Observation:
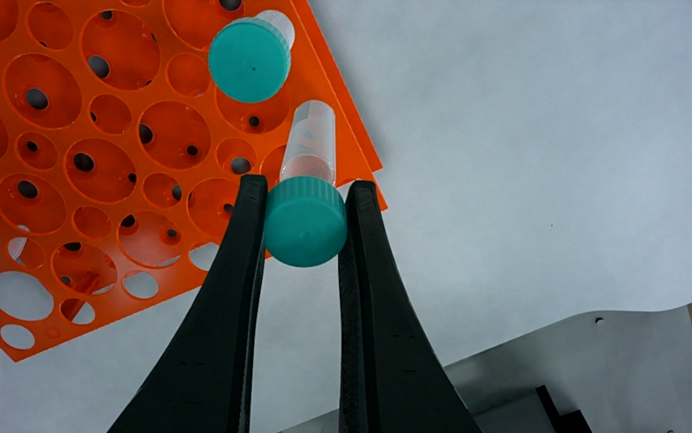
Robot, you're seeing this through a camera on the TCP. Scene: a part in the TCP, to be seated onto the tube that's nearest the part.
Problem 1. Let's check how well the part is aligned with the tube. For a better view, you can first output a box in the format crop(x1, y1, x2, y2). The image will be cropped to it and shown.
crop(240, 100, 390, 250)
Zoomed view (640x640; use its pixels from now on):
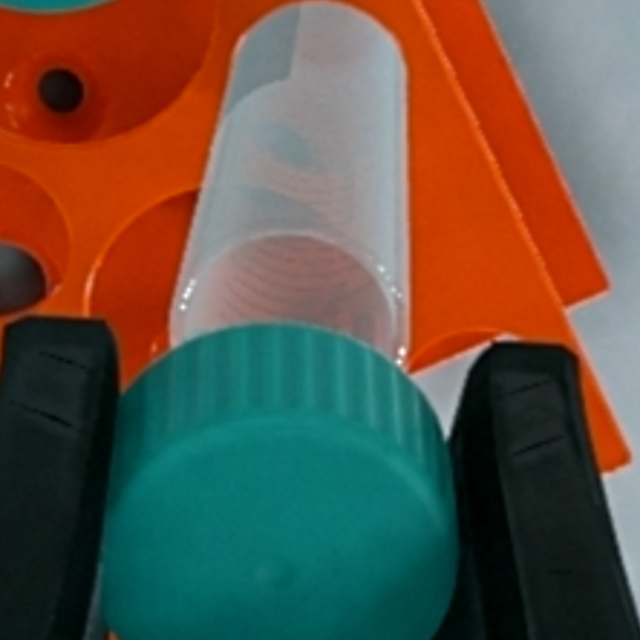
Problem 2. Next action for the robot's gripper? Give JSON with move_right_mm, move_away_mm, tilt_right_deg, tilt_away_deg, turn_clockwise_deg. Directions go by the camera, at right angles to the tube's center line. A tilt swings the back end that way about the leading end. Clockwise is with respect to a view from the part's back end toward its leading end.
{"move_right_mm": -0.2, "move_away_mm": -0.3, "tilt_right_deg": -5, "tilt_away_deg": -5, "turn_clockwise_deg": 0}
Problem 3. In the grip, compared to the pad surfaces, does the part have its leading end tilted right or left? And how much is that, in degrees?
Left, 1°
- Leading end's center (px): (273, 475)
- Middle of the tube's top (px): (289, 333)
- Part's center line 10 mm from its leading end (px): (275, 569)
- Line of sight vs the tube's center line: 23°
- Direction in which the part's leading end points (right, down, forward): [-0.08, -0.54, 0.84]
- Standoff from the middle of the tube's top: 21.4 mm
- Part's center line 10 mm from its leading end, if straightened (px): (263, 553)
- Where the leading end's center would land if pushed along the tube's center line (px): (291, 338)
